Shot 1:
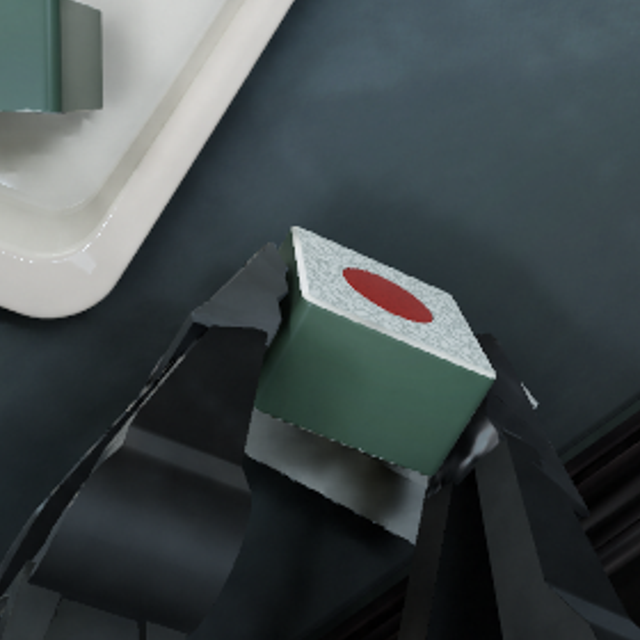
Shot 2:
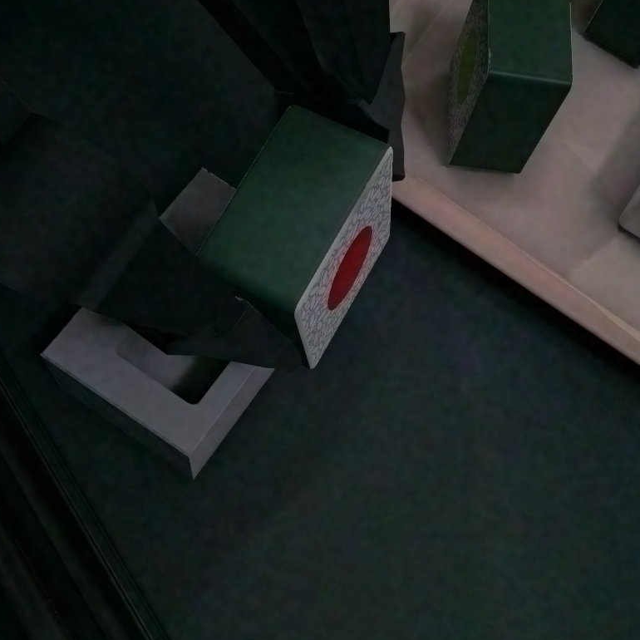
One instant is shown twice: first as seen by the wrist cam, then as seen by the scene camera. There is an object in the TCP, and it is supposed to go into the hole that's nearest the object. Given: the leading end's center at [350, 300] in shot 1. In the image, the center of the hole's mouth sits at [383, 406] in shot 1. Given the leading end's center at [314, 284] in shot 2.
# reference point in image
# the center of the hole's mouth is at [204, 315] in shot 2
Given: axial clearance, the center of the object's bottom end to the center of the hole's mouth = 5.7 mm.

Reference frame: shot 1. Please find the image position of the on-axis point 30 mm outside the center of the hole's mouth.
[398, 459]

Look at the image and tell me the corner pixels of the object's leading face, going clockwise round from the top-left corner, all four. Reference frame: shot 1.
[292, 221], [452, 293], [404, 373], [246, 307]

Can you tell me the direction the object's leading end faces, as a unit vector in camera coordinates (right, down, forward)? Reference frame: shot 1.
[-0.12, -0.38, 0.92]

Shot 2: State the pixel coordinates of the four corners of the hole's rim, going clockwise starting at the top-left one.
[213, 229], [292, 280], [195, 407], [112, 351]

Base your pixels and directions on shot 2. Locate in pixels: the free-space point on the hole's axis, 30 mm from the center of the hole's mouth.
[200, 252]

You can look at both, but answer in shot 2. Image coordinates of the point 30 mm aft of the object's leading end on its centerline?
[296, 223]

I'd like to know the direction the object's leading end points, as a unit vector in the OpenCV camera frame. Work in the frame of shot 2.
[0.12, 0.26, 0.96]

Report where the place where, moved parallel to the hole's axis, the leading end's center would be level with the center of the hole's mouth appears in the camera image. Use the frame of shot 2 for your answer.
[311, 295]

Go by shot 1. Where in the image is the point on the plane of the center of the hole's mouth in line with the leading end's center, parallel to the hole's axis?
[348, 294]

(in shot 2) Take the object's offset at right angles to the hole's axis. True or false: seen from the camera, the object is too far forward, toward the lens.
False

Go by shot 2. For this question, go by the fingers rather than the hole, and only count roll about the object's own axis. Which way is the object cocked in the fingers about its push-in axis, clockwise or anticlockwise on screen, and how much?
anticlockwise, 3°

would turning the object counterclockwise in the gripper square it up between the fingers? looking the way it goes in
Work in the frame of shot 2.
no

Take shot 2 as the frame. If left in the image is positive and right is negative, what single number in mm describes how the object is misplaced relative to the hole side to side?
-24.1 mm

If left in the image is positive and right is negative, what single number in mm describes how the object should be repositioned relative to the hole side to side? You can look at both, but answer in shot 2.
+24.1 mm

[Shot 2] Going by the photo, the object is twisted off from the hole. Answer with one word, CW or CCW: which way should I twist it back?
CW

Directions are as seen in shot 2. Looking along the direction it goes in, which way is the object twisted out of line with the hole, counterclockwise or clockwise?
It's twisted 4° counterclockwise out of line.

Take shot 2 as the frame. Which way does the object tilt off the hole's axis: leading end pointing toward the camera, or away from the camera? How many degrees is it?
away, 4°

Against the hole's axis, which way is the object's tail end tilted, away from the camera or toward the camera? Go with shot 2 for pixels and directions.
toward

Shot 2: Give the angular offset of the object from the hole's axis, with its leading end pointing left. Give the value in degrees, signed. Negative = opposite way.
-12

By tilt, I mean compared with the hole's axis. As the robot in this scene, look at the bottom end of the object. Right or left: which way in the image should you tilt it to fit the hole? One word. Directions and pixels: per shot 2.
left

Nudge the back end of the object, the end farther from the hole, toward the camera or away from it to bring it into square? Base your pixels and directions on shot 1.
Toward the camera
